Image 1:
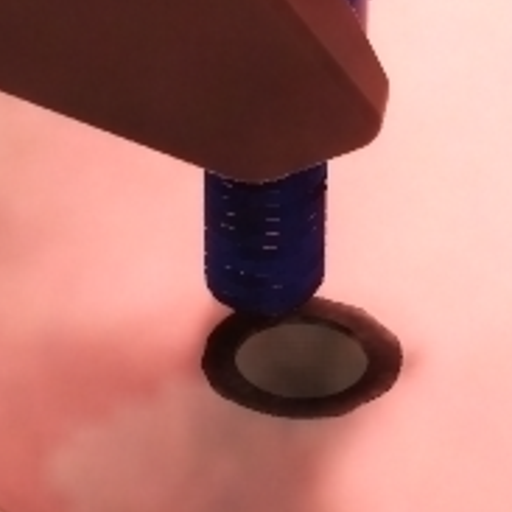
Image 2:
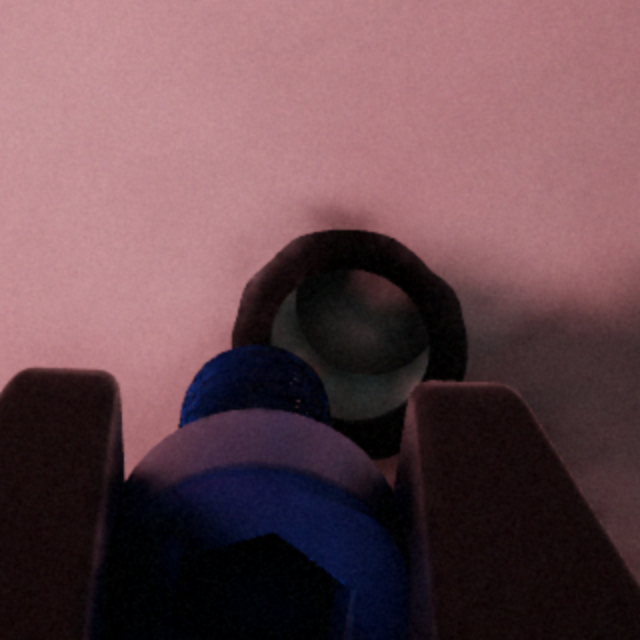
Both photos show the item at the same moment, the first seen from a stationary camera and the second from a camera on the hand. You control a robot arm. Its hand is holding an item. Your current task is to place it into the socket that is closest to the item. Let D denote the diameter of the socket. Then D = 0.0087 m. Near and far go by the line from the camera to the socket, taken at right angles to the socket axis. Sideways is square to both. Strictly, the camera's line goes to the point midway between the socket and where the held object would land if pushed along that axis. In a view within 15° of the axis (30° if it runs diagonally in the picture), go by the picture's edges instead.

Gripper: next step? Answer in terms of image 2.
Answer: Swing the item's back end 9 degrees left and 5 degrees away from the camera, pivoting on its leading end. Move the item 3 mm right and 5 mm towards the camera. Then push it straight in.
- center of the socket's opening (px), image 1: (301, 355)
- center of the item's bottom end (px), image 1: (264, 274)
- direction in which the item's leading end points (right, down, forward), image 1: [0.02, 0.73, 0.69]
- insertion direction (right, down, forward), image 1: [0.00, 0.83, 0.55]
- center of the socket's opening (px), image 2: (348, 347)
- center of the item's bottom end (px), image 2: (256, 412)
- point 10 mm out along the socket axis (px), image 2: (325, 399)
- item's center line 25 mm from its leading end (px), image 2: (256, 593)
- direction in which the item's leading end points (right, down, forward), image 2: [0.05, -0.24, 0.97]
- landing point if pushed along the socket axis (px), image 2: (264, 398)
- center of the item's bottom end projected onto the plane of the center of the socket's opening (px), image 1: (263, 308)
